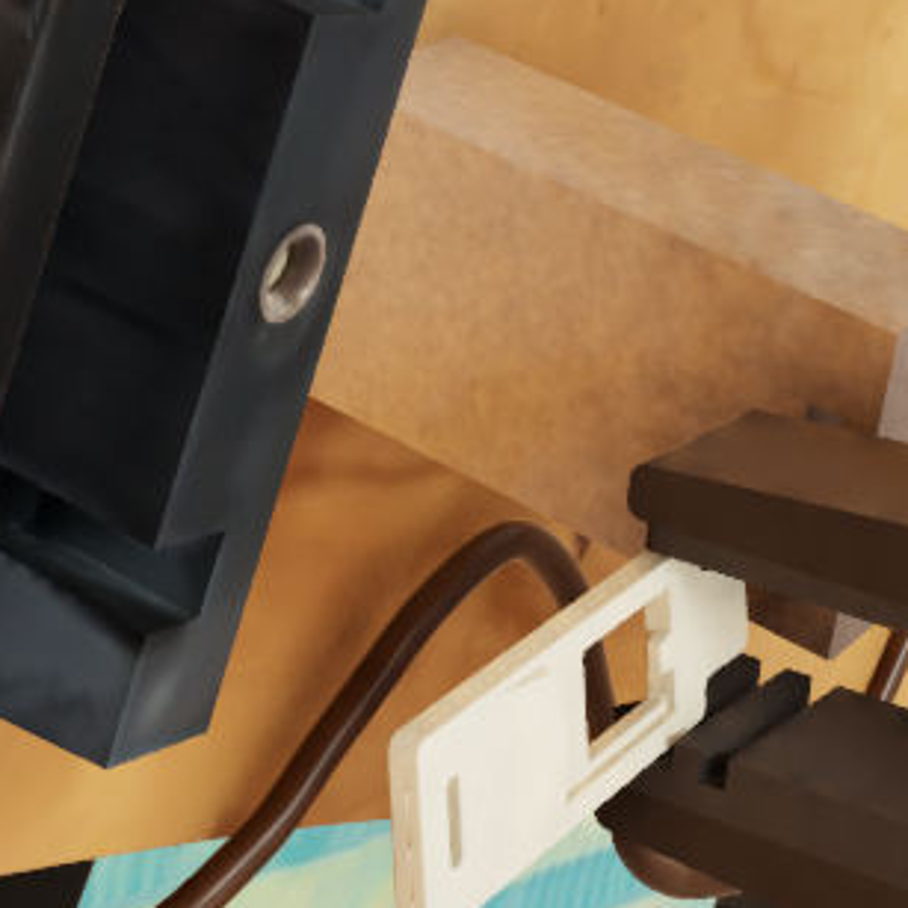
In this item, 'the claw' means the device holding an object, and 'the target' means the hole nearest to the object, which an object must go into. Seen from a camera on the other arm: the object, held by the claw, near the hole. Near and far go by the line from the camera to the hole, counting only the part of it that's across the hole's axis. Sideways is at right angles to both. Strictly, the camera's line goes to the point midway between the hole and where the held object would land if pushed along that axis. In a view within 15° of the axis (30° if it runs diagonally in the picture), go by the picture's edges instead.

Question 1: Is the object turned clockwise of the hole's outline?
No.
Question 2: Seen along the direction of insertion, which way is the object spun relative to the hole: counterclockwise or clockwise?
It's spun counterclockwise.
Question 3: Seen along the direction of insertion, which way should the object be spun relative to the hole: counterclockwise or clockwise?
It should be spun clockwise.
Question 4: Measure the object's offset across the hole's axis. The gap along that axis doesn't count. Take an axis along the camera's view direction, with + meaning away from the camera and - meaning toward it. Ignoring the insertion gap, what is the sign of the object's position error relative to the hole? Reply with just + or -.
+
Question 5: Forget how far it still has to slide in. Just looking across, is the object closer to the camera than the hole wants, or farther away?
farther away
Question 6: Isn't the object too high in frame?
No
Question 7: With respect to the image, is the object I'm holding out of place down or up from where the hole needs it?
down
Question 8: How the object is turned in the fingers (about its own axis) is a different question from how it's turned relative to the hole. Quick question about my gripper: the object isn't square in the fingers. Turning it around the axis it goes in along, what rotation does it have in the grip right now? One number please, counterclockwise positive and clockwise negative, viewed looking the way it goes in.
7°
